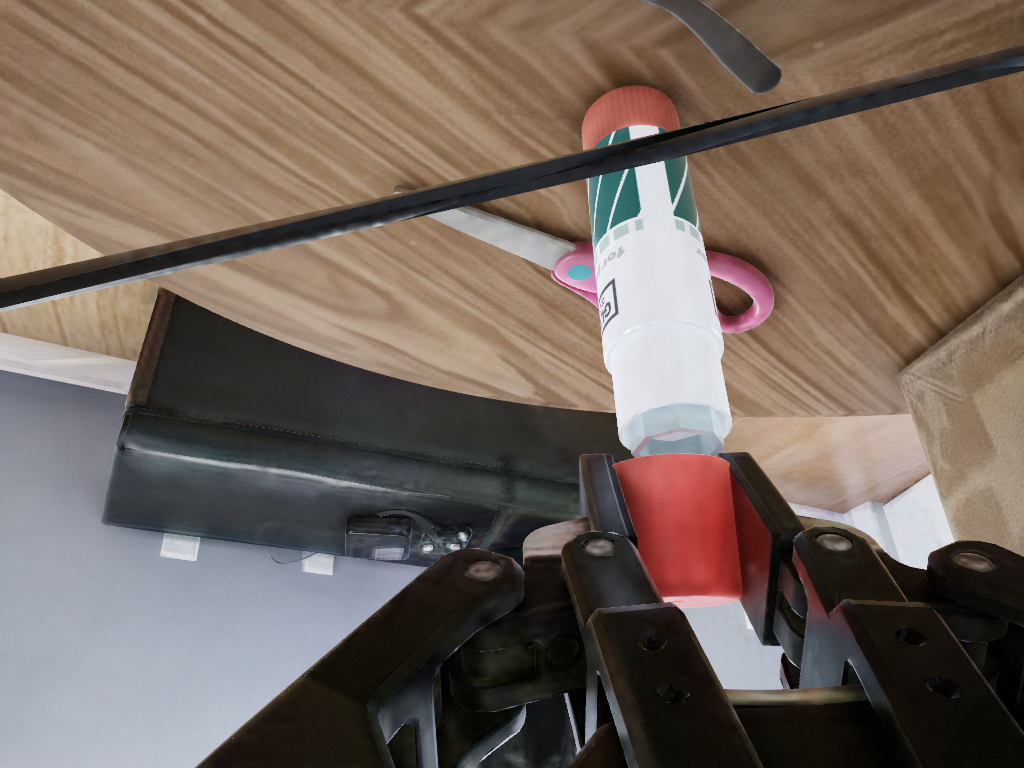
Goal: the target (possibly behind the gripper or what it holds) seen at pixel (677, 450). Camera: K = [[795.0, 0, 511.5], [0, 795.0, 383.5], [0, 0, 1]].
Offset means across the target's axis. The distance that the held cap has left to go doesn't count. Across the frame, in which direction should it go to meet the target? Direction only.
right
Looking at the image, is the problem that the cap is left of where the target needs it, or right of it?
It's left of it.
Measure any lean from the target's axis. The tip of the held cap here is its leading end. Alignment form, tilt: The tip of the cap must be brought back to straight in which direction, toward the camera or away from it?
The tip must be brought back 11.3° away from the camera.
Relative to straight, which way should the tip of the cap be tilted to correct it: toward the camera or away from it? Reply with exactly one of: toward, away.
away
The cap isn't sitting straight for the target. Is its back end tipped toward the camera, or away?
Away
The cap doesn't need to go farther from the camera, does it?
No, it doesn't.
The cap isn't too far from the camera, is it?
Yes, it is.
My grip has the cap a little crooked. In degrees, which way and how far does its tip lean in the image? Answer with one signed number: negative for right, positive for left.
-2.5°
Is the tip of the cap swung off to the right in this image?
Yes.
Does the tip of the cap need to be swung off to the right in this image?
No.
